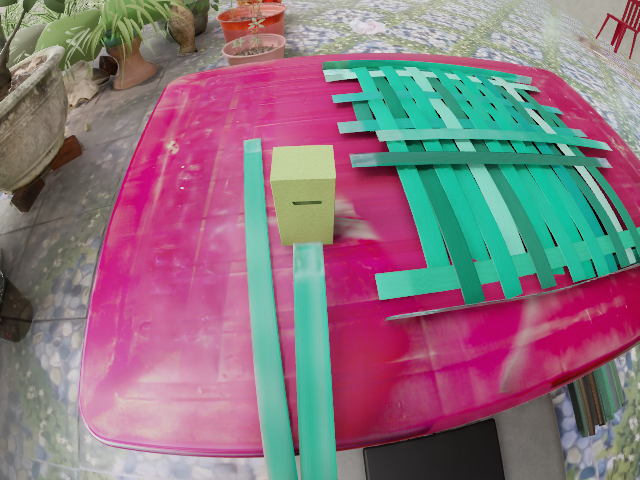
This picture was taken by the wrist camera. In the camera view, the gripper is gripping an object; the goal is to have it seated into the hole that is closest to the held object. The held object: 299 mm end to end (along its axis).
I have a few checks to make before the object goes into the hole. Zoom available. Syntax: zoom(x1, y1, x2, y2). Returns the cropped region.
zoom(210, 190, 360, 340)
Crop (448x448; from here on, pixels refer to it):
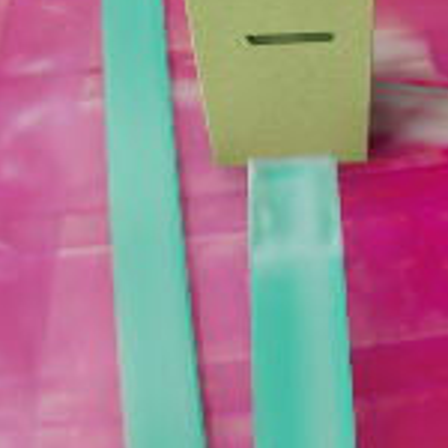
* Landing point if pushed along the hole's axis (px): x=290, y=61
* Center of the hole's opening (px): x=292, y=38
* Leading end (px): x=291, y=154
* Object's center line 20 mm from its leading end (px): x=295, y=258
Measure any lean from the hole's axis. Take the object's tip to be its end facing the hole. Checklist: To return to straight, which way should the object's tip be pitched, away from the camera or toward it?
The tip should be pitched 4° away from the camera.
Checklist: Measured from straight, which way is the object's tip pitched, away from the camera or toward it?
The tip is pitched 4° toward the camera.
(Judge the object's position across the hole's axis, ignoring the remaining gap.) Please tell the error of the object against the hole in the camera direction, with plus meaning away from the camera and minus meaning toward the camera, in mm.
+6.5 mm
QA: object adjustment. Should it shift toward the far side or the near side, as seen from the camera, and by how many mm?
Near side, 6.5 mm
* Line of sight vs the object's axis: 60°
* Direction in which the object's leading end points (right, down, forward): [-0.05, -0.86, 0.51]
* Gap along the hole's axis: 0.0213 m
